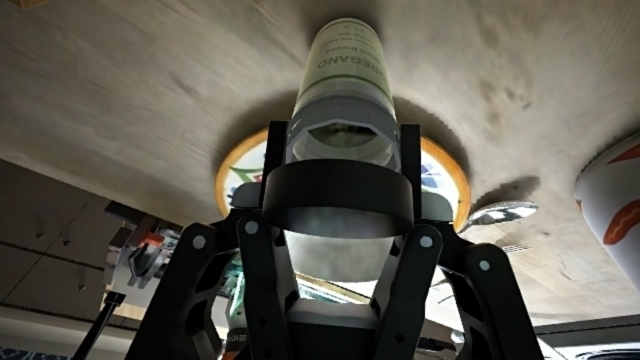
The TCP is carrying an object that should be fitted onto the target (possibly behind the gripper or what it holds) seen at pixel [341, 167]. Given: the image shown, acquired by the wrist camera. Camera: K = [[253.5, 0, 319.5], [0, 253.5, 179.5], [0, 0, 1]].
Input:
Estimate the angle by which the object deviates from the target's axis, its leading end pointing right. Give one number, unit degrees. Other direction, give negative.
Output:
0

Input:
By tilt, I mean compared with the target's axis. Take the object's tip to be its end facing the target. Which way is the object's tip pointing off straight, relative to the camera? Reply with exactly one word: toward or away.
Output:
toward

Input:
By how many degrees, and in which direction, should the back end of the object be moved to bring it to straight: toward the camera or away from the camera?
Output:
20°, toward the camera

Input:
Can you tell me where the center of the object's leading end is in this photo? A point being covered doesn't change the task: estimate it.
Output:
(337, 189)

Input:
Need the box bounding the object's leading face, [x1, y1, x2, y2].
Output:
[267, 156, 411, 208]

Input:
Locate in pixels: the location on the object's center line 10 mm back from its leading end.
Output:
(336, 216)

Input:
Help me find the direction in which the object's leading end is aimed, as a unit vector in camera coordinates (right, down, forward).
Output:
[0.09, -0.92, 0.37]

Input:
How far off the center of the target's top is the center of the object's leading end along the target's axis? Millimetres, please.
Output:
10.5 mm

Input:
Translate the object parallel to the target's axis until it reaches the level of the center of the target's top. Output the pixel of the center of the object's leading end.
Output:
(339, 168)
